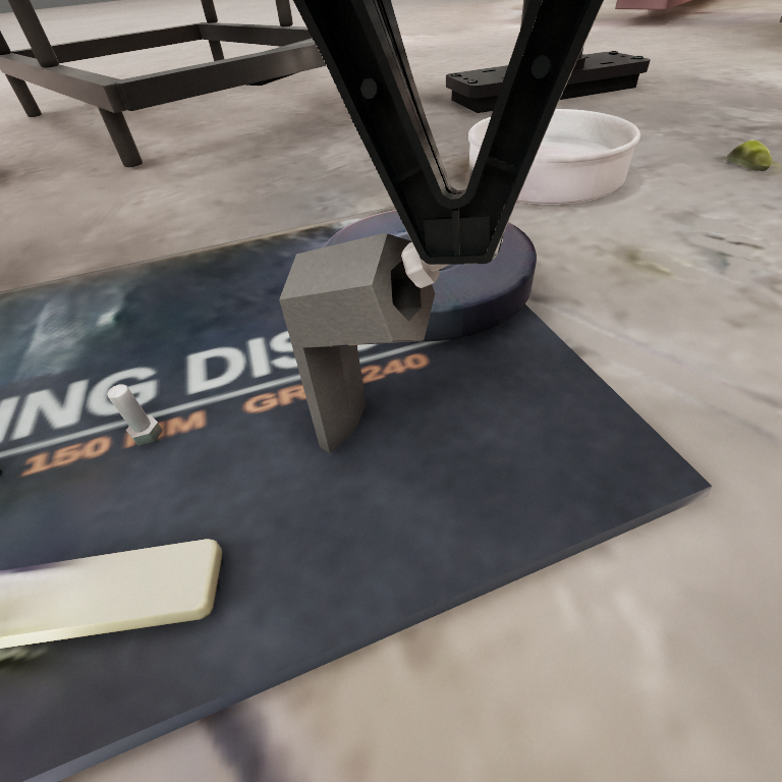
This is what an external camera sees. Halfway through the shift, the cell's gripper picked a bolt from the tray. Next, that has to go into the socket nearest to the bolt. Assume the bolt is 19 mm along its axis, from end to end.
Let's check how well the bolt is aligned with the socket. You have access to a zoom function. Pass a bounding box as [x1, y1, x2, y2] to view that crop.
[320, 180, 510, 370]
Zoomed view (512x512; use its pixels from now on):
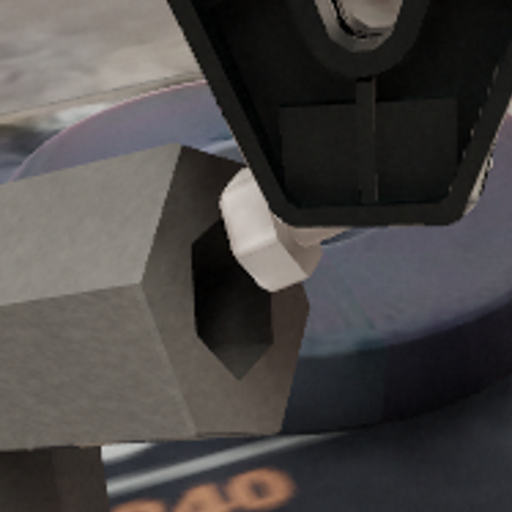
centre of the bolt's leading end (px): (247,235)
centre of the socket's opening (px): (234,296)
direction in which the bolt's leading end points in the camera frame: [-0.84, 0.24, 0.49]
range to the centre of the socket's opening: 10.3 cm
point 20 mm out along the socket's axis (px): (461,263)
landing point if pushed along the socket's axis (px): (207,242)
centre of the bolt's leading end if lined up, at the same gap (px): (274,290)
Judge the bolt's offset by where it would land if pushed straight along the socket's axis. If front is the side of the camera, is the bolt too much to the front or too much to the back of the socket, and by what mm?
Too much to the front, 3 mm.
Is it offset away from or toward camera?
Toward
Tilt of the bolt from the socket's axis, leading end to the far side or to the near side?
near side
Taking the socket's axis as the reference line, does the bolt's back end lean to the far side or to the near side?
far side
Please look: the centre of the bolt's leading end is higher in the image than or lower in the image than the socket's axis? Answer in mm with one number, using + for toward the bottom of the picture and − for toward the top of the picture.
-5
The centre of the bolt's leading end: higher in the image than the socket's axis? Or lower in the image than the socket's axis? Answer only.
higher
